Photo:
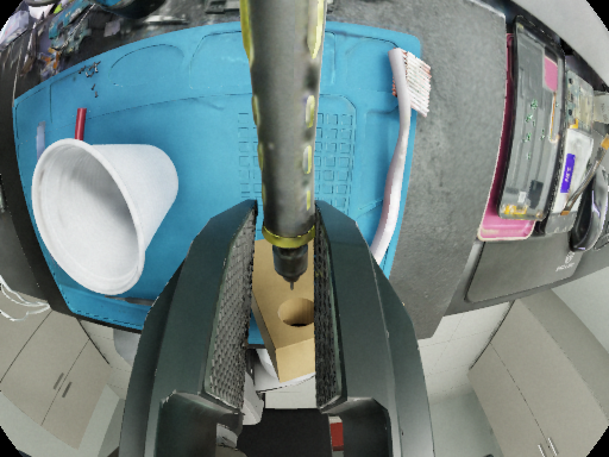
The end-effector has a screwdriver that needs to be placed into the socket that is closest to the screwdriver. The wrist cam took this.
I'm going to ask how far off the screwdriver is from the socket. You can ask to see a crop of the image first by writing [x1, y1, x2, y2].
[200, 110, 430, 340]
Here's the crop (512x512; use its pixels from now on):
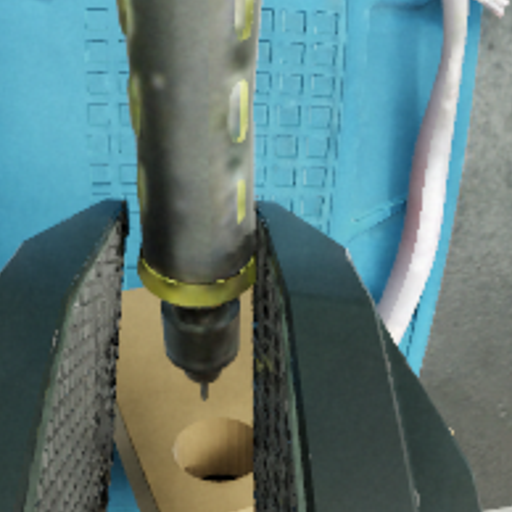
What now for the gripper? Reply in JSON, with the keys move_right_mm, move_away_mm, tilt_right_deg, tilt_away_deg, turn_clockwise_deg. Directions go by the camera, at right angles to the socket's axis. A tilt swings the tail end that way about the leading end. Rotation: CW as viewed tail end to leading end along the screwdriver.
{"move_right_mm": 2.2, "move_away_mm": -0.6, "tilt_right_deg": 0, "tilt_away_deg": 14, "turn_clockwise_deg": 0}
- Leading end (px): x=204, y=399
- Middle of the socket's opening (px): x=219, y=448
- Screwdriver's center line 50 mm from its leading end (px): x=193, y=91
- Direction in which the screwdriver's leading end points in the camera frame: [-0.01, 0.77, 0.64]
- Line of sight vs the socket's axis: 45.1°
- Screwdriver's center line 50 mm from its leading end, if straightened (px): x=197, y=66
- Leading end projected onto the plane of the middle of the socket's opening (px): x=206, y=446
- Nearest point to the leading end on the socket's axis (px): x=218, y=401
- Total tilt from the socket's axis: 13.8°
